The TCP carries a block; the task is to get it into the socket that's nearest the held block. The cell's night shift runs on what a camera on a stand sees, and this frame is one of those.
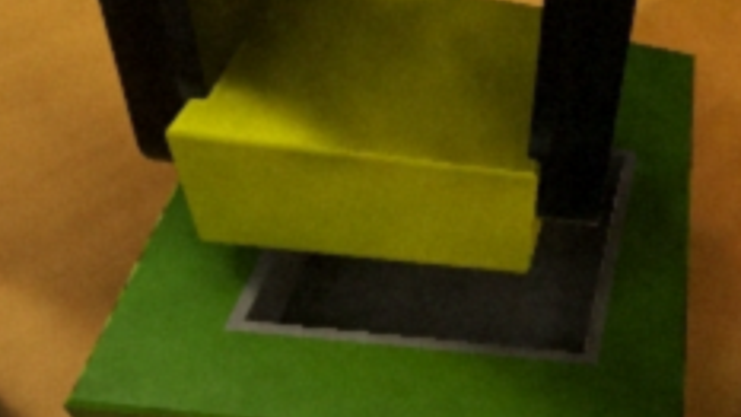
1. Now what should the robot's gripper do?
Swing the block's upper end 5° closer to the camera, pivoting on its leading end. Shift the block 5 mm right and 4 mm closer to the camera. Then push it straight in.
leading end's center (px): [411, 171]
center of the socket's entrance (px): [460, 227]
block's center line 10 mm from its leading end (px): [406, 98]
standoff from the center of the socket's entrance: 4 mm
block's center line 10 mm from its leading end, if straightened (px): [409, 104]
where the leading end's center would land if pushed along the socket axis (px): [411, 197]
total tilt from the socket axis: 5°
